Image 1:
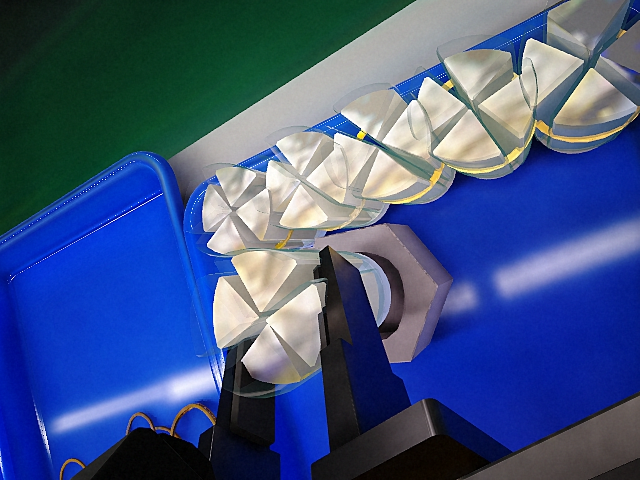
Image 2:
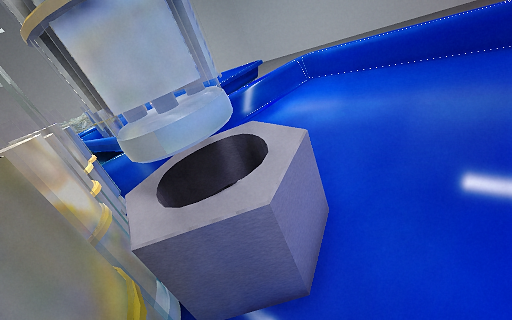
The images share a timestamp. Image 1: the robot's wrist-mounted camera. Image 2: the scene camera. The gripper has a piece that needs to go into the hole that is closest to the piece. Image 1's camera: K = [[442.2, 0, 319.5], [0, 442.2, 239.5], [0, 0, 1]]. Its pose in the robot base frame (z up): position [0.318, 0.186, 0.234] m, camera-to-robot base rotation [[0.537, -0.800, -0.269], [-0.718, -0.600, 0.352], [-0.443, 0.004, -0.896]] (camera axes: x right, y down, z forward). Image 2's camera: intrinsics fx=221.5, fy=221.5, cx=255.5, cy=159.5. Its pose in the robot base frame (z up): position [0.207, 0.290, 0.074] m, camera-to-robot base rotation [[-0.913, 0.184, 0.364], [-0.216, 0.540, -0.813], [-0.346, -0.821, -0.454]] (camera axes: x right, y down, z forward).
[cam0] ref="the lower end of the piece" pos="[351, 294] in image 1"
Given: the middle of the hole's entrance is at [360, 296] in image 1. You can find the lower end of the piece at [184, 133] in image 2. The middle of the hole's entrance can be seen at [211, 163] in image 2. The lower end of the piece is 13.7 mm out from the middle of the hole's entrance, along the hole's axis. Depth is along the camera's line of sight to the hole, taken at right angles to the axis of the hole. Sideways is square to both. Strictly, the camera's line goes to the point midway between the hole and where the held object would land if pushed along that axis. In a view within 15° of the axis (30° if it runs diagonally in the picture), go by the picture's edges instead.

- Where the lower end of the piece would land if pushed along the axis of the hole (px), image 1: [362, 290]
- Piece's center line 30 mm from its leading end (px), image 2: [130, 38]
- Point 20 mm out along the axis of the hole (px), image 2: [183, 113]
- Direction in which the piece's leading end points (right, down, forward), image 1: [0.44, 0.00, 0.90]
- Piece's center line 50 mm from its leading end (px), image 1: [294, 309]
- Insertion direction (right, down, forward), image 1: [0.44, 0.00, 0.90]
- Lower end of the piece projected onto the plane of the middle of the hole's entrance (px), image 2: [203, 166]

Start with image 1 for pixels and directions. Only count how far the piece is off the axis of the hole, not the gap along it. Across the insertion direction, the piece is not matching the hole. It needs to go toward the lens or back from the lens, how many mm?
Back from the lens, 2.1 mm.

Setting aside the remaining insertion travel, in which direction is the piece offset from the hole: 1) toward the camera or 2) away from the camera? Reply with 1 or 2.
1
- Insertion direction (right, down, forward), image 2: [0.35, 0.82, 0.45]

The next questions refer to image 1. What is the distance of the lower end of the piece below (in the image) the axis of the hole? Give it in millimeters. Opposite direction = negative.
-2.4

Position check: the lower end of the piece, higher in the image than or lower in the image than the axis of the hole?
Higher
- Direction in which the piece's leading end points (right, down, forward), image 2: [0.35, 0.82, 0.46]
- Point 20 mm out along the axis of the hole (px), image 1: [343, 302]
